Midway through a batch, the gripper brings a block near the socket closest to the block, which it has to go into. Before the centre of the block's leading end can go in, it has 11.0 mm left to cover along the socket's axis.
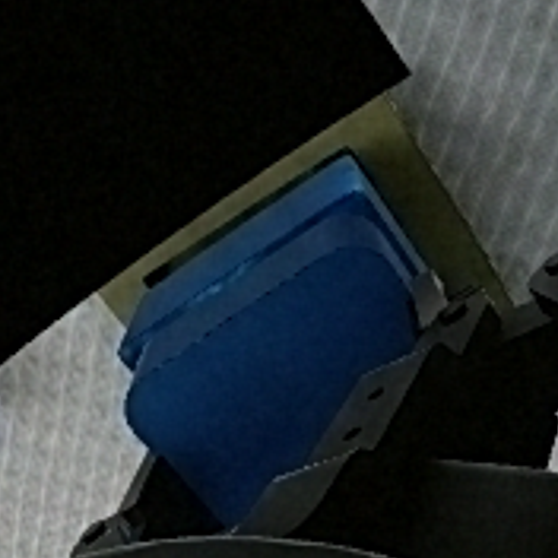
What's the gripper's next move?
Shift the block 0.9 mm left. Then slide it straight in.
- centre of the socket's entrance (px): (310, 310)
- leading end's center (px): (314, 325)
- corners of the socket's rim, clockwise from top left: (140, 278), (348, 144), (476, 344), (278, 455)
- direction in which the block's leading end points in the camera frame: [0.00, -0.47, 0.88]
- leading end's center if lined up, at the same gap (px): (310, 326)
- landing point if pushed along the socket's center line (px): (314, 309)
